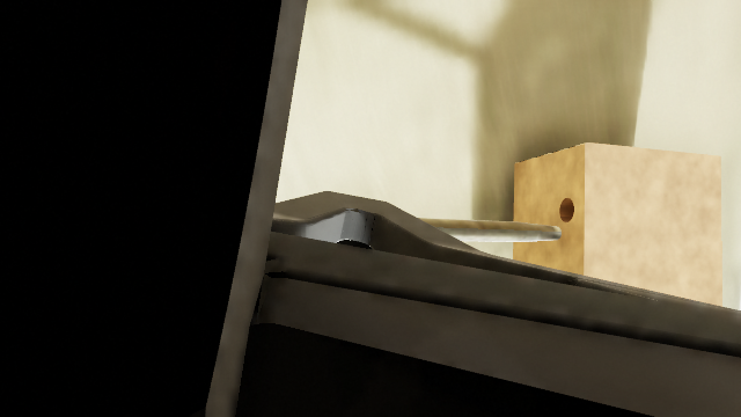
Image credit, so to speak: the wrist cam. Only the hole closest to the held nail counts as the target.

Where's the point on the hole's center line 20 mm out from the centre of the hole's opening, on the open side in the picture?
(488, 205)

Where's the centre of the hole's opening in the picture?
(566, 210)

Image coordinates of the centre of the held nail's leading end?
(556, 233)

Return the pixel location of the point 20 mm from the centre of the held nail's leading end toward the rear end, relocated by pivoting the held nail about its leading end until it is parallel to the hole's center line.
(479, 229)

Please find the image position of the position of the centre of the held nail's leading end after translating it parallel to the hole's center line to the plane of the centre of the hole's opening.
(559, 233)

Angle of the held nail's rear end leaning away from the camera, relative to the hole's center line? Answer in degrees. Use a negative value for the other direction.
-10

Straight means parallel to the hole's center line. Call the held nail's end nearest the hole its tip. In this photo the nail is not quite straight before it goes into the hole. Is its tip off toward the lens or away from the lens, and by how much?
Away from the lens, 10°

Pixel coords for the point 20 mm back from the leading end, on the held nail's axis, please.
(487, 231)

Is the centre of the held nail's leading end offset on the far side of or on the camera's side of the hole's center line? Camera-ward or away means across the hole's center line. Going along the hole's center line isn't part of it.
Far side

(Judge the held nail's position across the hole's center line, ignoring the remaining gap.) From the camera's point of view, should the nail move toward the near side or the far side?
Toward the near side.

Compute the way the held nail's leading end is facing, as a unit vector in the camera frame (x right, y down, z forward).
[0.90, 0.04, 0.42]
